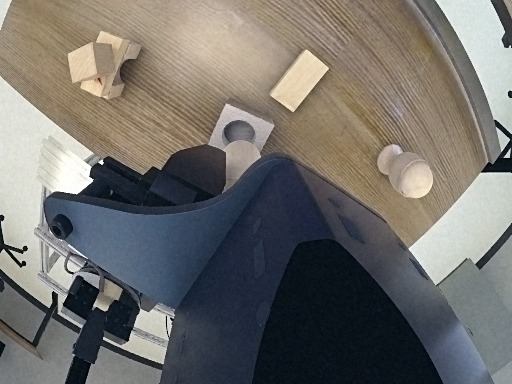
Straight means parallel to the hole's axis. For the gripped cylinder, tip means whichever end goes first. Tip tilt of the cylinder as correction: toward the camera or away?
As correction, the tip should be tilted 9° toward the camera.
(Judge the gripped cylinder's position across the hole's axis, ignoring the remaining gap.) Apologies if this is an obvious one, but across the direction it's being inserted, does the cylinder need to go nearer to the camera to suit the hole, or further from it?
nearer
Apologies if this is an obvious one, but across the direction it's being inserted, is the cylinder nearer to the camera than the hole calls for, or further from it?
further
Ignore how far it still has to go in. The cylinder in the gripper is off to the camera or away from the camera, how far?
Away from the camera, 6 mm.
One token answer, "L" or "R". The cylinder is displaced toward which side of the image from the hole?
R
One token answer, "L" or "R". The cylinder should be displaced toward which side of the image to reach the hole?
L
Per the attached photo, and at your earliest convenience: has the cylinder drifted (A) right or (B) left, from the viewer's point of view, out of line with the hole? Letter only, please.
A
